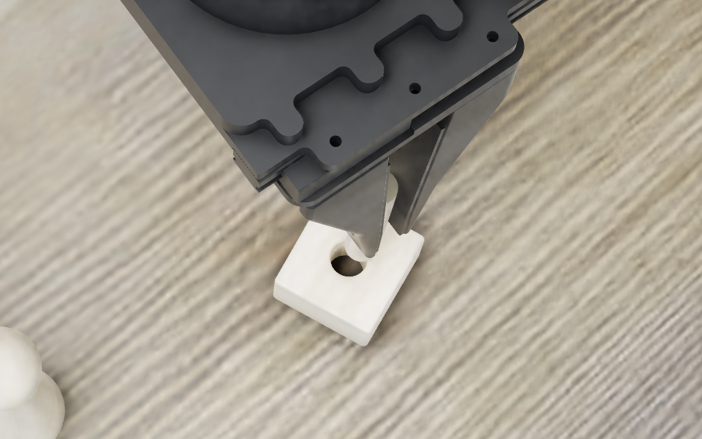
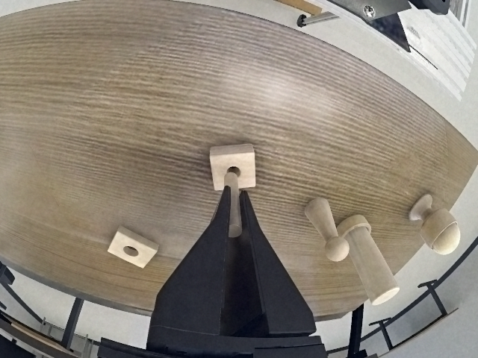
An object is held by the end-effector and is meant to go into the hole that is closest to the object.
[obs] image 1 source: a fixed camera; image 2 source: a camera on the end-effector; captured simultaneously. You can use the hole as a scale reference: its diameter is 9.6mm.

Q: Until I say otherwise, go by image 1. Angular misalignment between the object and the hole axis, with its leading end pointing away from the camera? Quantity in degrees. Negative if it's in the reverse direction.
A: -1

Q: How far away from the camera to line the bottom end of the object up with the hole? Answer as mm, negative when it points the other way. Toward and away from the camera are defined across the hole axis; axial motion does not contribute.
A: -1.5
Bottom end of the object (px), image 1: (361, 245)
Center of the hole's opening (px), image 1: (349, 257)
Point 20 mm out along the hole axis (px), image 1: (354, 236)
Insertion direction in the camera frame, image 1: [-0.07, 0.28, 0.96]
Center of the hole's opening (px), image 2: (233, 172)
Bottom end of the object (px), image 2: (230, 177)
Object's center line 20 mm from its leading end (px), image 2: (231, 196)
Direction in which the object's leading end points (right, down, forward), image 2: [-0.05, -0.54, 0.84]
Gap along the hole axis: 8.5 mm
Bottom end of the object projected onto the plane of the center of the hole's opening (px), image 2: (230, 170)
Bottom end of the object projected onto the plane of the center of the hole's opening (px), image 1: (359, 254)

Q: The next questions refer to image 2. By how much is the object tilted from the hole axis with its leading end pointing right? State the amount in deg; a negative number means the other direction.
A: 1
